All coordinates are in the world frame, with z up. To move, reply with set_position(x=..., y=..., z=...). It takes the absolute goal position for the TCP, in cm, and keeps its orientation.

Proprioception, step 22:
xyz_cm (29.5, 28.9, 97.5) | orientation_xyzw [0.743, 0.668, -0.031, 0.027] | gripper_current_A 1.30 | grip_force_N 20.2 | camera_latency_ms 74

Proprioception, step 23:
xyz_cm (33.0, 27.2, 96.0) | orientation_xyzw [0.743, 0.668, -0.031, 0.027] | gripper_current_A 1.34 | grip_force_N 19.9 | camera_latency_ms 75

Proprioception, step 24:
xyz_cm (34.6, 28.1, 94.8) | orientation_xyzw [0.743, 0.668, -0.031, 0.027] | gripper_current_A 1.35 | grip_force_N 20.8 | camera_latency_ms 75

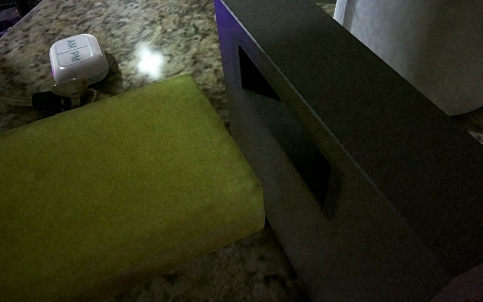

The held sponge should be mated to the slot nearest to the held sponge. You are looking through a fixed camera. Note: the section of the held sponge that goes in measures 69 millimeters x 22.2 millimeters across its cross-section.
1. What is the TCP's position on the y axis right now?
28.1 cm
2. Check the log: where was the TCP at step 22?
(29.5, 28.9, 97.5)
